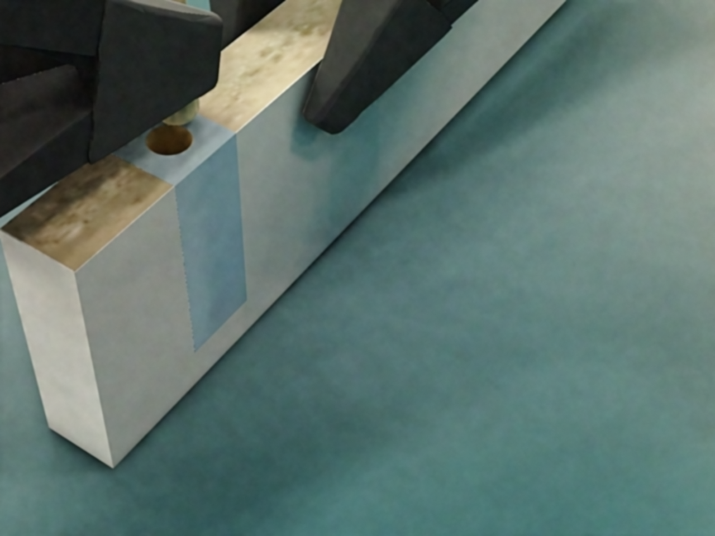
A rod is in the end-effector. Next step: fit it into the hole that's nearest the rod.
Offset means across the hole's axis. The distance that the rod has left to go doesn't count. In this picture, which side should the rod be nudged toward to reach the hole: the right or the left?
It should be nudged toward the left.
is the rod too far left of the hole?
no
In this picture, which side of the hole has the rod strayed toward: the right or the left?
It has strayed toward the right.
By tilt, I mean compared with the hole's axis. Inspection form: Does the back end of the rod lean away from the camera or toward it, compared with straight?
The back end leans 3.1° away from the camera.
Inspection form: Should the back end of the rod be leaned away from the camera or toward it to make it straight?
The back end should be leaned 3.1° toward the camera.
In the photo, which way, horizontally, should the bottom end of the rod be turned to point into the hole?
Left
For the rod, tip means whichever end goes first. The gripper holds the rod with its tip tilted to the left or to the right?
The tip is tilted to the right.
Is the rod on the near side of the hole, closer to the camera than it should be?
No
